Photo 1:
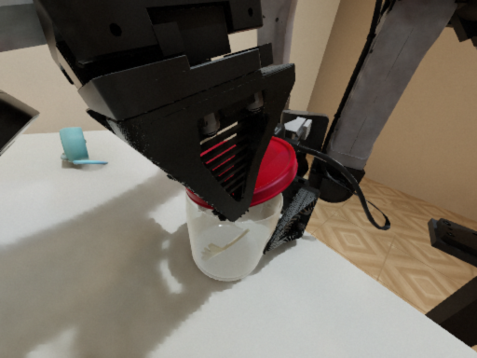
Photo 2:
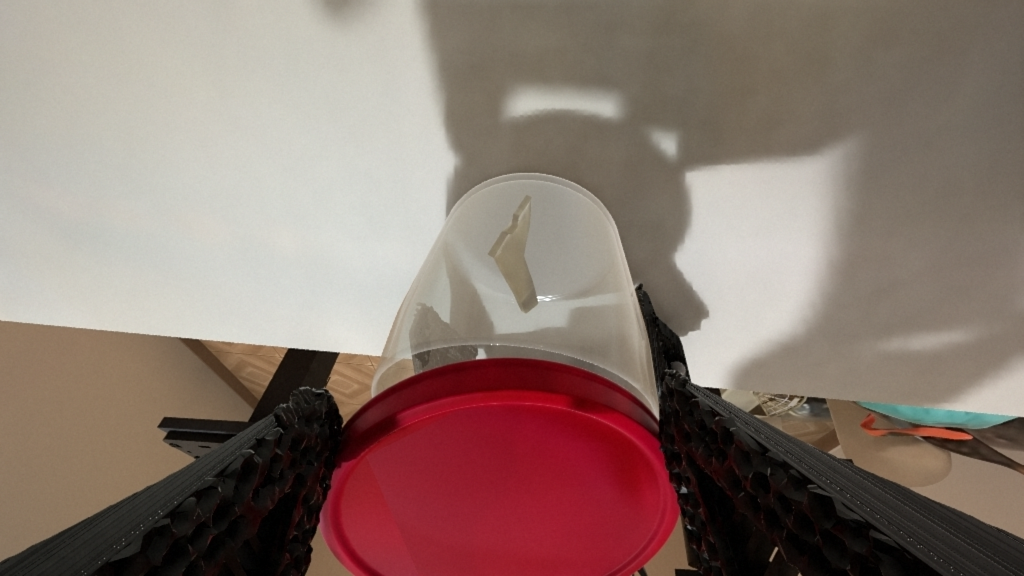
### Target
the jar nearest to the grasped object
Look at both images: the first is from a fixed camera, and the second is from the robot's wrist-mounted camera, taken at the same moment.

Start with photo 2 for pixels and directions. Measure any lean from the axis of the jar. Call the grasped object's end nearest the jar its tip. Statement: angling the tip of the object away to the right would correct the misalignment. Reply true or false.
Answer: true
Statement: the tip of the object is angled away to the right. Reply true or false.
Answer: false
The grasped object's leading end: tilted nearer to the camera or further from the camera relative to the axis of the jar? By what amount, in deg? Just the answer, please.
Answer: Further, 20.6°
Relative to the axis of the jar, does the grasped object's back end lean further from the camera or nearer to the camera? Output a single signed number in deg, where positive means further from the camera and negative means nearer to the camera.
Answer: -20.6
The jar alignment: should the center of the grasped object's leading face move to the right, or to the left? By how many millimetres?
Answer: Right, 0.4 mm
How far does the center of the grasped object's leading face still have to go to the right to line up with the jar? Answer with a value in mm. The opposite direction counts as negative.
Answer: 0.4
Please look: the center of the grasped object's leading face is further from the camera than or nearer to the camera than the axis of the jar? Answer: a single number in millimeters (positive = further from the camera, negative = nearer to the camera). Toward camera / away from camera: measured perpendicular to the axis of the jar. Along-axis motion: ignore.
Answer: 0.2
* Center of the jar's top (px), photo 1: [235, 188]
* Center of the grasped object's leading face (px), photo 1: [239, 169]
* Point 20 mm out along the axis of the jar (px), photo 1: [238, 170]
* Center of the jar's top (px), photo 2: [511, 422]
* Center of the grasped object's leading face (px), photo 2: [502, 492]
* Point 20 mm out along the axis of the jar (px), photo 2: [504, 488]
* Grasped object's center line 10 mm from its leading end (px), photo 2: [503, 526]
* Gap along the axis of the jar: 21.0 mm
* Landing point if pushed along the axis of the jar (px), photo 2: [510, 422]
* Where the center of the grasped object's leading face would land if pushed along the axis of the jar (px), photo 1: [236, 188]
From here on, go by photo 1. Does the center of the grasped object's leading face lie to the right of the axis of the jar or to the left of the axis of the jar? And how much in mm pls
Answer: Right, 0.4 mm
